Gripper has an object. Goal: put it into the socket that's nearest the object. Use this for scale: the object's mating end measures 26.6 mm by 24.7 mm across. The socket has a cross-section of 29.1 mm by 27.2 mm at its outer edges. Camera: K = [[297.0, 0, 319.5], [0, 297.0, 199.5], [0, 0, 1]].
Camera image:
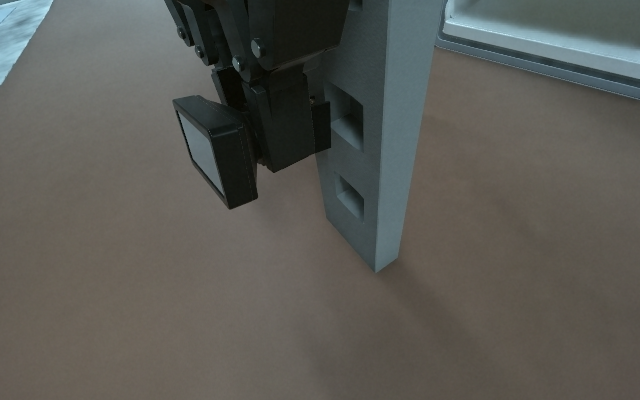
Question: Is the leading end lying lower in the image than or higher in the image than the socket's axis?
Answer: Higher
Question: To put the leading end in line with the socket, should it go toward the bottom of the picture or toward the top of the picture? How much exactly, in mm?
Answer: 5.1 mm down
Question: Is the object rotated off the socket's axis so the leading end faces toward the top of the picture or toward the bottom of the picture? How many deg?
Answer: 9° down
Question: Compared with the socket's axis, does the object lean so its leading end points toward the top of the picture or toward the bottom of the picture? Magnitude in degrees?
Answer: 9° down
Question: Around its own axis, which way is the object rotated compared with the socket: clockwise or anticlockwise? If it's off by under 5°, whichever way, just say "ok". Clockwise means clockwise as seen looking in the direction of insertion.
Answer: Anticlockwise
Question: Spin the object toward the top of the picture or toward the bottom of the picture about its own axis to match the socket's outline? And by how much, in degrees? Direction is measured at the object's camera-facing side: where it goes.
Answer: 11° down
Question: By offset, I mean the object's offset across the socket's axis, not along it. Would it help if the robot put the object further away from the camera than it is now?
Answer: No
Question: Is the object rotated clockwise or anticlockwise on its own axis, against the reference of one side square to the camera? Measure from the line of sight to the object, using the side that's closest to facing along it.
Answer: Clockwise
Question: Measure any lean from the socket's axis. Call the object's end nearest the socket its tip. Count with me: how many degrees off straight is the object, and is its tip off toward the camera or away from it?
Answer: 10 degrees, away from the camera.
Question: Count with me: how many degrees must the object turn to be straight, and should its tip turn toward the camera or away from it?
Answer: 10 degrees, toward the camera.
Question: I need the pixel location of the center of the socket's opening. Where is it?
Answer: (343, 116)
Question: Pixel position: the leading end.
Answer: (315, 118)
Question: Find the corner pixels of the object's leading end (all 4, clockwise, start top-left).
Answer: (299, 89), (330, 101), (331, 148), (302, 132)
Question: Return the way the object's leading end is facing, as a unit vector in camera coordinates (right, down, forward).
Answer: [0.81, -0.36, 0.46]
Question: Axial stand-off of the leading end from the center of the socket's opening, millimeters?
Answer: 5.7 mm
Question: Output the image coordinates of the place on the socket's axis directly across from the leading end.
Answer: (333, 121)
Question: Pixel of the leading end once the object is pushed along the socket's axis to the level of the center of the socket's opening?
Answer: (324, 113)
